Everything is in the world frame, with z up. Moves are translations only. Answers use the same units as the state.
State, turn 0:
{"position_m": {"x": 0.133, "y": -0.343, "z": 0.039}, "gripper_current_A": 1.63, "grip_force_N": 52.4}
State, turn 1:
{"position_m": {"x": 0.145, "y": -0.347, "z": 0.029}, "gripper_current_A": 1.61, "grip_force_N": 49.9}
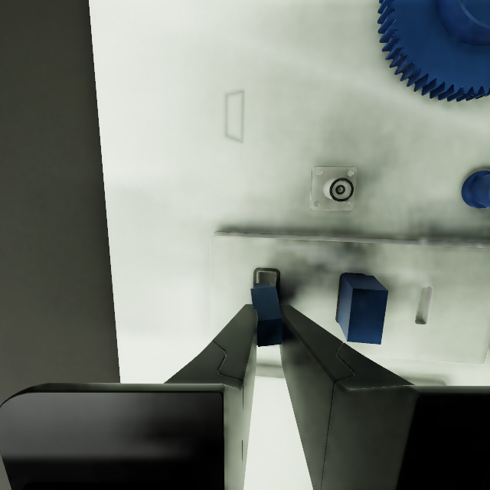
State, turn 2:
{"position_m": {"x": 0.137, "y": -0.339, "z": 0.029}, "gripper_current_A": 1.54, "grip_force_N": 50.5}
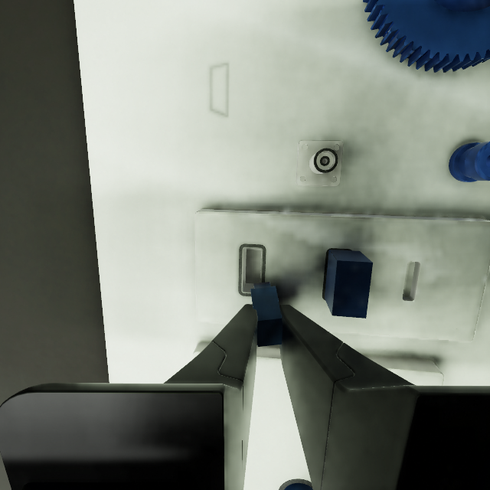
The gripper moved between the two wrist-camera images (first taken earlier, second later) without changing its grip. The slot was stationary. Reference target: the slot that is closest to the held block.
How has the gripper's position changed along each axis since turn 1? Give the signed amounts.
{"x": -0.008, "y": 0.008, "z": 0.000}
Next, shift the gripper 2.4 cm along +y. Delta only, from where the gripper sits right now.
{"x": 0.000, "y": 0.024, "z": 0.000}
